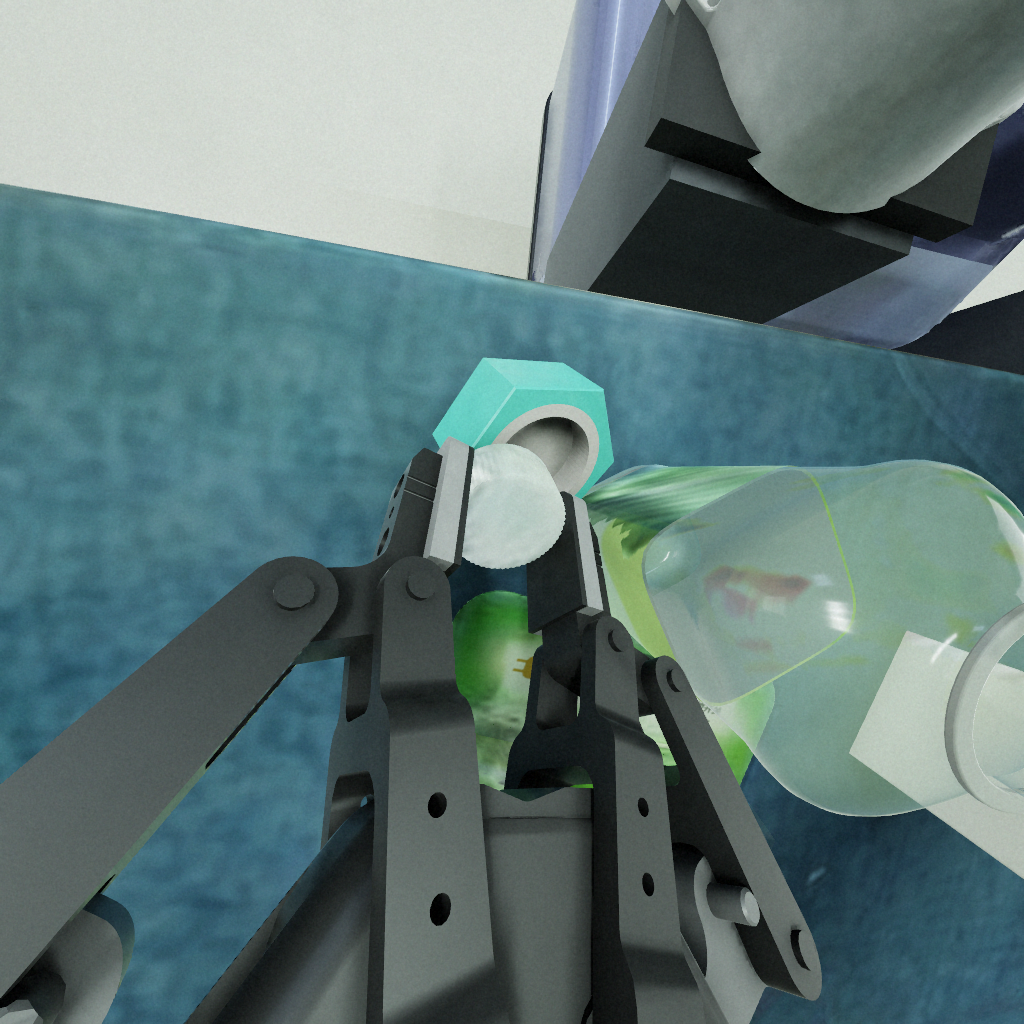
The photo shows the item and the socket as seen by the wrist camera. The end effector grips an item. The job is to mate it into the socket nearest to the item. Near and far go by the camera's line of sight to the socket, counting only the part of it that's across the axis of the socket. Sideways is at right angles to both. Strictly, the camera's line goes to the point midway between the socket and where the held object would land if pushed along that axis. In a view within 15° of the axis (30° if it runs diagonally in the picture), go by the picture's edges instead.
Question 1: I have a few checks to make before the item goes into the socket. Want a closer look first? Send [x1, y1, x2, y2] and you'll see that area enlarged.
[250, 300, 650, 700]
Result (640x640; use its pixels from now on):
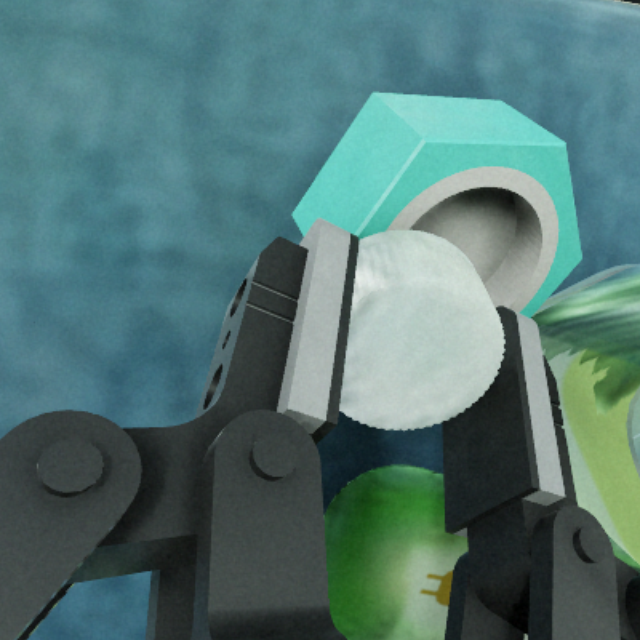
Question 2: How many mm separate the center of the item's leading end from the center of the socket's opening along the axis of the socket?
5 mm
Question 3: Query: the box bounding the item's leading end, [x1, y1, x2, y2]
[312, 229, 479, 373]
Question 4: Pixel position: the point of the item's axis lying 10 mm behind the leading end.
(406, 337)
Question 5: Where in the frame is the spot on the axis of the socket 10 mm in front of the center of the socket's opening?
(491, 294)
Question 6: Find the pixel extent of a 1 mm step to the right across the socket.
5.0
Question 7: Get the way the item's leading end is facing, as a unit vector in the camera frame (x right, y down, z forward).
[-0.17, -0.58, 0.80]
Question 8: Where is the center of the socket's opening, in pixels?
(468, 267)
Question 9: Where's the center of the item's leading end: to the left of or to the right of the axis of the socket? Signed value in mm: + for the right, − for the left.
-15
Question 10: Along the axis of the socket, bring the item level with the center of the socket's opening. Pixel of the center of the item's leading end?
(388, 292)
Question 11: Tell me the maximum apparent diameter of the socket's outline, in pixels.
173 px
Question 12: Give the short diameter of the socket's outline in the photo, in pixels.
125 px
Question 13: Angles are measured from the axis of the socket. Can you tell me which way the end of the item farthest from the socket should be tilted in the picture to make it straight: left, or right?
Right
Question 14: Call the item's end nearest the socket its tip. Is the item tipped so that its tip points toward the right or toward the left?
Its tip points toward the right.
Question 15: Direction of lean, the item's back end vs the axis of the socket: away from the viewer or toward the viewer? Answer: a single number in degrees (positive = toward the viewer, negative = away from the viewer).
11
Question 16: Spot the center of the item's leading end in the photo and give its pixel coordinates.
(398, 307)
